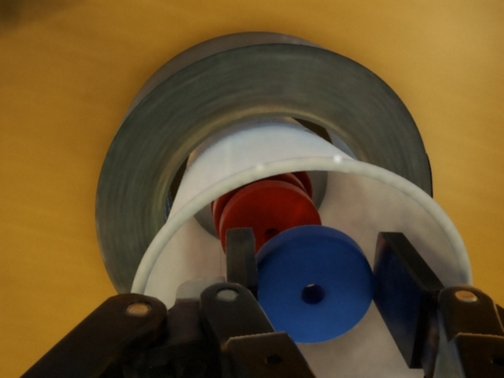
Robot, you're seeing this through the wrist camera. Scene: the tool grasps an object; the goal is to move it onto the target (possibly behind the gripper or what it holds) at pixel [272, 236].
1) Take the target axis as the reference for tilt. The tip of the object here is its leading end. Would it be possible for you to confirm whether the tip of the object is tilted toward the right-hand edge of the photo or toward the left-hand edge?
It is tilted toward the right-hand edge.
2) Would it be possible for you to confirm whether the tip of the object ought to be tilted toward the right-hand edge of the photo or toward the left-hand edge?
It ought to be tilted toward the left-hand edge.
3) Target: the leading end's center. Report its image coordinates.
(308, 276)
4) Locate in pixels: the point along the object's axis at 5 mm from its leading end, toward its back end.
(310, 285)
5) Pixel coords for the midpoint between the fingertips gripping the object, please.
(311, 258)
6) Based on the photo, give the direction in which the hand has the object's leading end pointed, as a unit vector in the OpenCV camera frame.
[-0.05, -0.39, 0.92]
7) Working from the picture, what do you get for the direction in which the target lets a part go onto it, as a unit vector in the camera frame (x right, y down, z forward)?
[-0.12, -0.36, 0.92]
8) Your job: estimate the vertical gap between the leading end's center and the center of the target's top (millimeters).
31.4 mm
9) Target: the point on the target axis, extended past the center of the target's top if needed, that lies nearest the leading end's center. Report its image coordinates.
(288, 282)
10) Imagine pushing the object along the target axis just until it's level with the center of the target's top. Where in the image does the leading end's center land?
(289, 232)
